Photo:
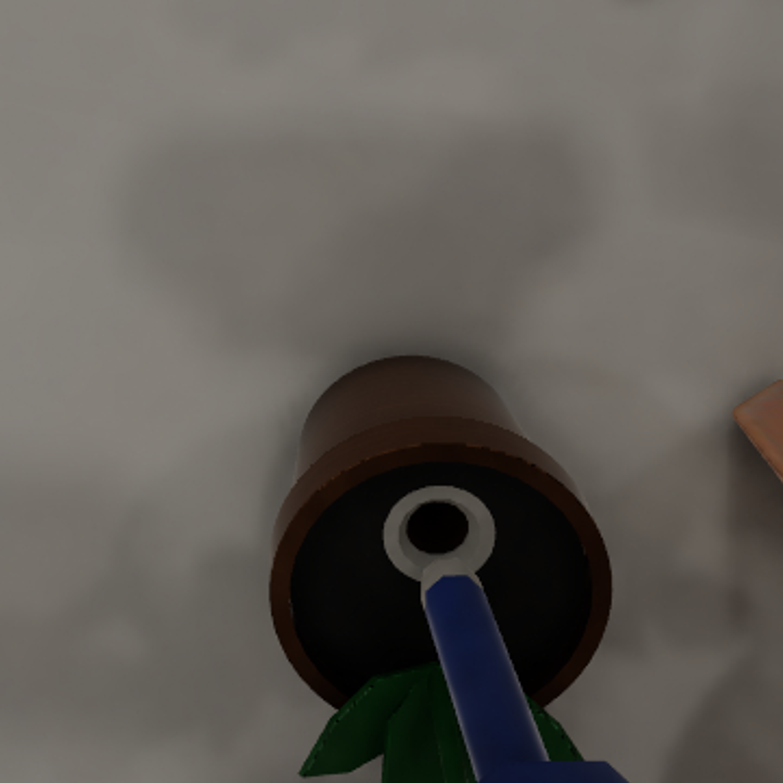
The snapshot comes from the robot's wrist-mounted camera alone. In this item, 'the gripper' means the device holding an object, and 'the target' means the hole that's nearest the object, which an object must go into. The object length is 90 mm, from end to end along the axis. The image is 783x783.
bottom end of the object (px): (446, 578)
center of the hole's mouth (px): (439, 535)
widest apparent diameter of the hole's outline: 76 px
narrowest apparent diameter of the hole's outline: 67 px
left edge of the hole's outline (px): (401, 542)
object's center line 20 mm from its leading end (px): (470, 647)
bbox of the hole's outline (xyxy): [400, 501, 477, 568]
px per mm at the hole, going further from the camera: 4.5
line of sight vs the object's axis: 34°
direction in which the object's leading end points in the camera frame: [-0.01, -0.22, 0.97]
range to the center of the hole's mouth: 27.8 cm
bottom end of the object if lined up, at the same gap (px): (457, 612)
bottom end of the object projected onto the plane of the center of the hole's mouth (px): (428, 504)

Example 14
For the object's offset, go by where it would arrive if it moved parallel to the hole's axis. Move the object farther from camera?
Yes

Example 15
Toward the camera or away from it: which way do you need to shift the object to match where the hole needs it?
Away
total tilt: 4°
